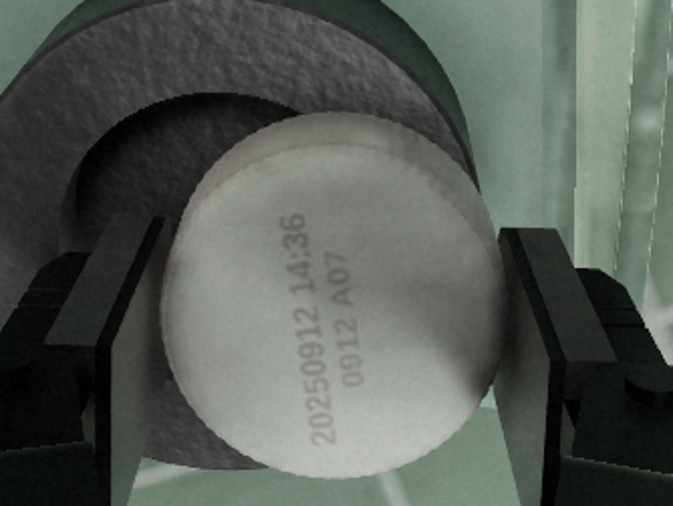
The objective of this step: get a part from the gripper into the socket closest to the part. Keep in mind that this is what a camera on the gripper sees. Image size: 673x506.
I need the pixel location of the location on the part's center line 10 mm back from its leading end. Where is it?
(334,301)

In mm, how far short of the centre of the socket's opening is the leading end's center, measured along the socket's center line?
3 mm

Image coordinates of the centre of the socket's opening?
(221,246)

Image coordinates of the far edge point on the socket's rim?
(203,388)

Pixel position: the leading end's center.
(336,267)

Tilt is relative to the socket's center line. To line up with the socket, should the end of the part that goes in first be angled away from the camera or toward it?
toward

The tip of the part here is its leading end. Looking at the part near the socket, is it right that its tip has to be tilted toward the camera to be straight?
Yes

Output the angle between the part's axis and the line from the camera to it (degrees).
23.4

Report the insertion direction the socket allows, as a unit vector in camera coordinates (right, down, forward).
[0.01, -0.25, 0.97]

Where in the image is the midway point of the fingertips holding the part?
(331,312)

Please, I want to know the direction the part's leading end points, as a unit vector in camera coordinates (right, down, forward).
[0.01, -0.15, 0.99]

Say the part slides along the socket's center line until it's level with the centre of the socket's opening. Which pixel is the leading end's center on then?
(337,255)
